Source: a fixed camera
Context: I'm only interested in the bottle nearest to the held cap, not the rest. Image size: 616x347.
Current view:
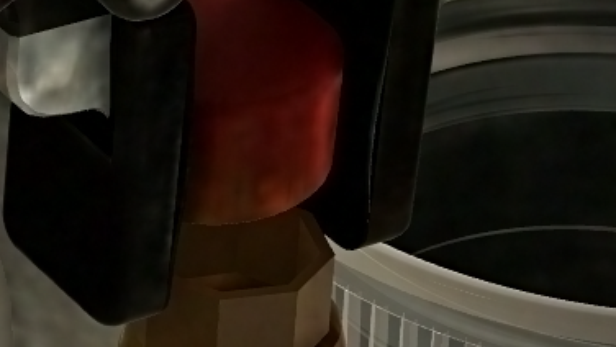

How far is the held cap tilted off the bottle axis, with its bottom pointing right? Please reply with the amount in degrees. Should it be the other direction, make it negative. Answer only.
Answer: 1

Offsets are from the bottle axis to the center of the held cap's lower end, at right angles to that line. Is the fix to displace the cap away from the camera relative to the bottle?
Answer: No

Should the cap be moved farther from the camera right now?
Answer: No
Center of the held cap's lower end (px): (214, 156)
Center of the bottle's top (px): (231, 243)
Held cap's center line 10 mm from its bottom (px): (219, 73)
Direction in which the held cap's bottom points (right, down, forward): [-0.01, 0.85, 0.53]
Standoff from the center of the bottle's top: 9.4 mm
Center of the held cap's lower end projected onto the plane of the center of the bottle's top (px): (209, 234)
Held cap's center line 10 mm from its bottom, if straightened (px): (220, 73)
